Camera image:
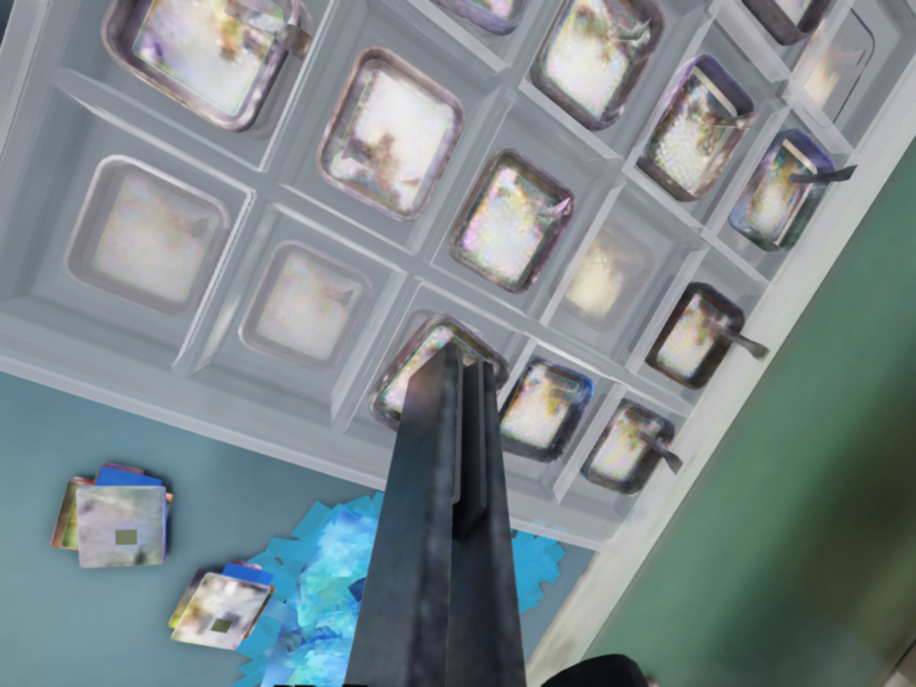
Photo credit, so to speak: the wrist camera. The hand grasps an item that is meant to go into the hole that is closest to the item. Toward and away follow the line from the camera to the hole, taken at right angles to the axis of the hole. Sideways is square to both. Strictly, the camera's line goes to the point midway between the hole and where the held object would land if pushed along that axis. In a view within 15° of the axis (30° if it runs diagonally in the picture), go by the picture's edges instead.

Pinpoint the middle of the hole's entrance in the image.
x=440, y=382

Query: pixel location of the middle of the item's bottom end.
x=437, y=379

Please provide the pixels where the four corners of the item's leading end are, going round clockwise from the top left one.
x=437, y=303, x=508, y=360, x=437, y=445, x=358, y=399

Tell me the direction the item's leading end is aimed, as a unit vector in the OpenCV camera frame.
[-0.30, -0.33, 0.90]

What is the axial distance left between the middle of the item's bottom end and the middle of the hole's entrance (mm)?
3 mm

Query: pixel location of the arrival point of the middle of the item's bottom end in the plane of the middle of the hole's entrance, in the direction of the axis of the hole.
x=435, y=376

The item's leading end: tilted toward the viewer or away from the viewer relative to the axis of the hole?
Toward

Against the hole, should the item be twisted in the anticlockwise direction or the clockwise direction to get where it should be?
anticlockwise

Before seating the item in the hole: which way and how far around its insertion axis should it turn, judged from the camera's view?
counterclockwise 11°

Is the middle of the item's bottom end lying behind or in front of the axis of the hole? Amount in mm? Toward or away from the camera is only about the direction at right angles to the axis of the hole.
In front, 3 mm
